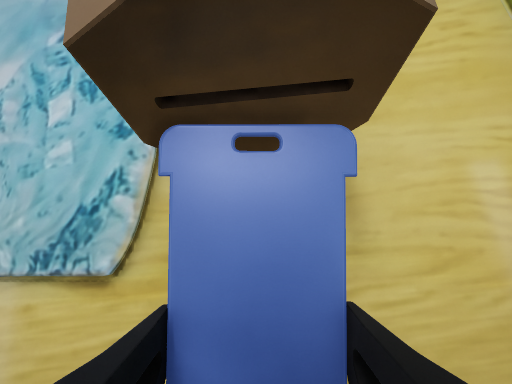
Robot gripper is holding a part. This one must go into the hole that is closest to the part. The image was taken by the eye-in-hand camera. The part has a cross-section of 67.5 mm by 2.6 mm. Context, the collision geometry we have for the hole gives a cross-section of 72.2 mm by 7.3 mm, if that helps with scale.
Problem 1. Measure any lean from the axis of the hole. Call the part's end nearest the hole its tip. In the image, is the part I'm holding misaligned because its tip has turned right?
Yes
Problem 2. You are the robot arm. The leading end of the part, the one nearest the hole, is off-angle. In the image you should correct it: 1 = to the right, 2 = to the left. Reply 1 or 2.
2
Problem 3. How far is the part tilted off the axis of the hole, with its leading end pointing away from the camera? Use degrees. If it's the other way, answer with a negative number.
-15
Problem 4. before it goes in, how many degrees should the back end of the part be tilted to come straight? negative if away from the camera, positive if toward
+15°
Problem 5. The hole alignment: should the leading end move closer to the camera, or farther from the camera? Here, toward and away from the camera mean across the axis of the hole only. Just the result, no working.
Farther
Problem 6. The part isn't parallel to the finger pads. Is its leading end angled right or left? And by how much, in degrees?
0°
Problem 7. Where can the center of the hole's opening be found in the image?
(254, 94)
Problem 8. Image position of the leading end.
(257, 124)
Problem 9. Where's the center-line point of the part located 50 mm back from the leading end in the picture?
(256, 272)
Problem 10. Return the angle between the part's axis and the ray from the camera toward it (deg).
75°
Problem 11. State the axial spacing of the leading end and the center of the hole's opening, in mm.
14.3 mm
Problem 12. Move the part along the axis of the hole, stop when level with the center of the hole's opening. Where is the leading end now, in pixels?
(253, 89)
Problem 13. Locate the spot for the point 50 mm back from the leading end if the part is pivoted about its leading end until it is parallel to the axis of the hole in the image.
(273, 274)
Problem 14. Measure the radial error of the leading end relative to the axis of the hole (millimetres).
2.9 mm
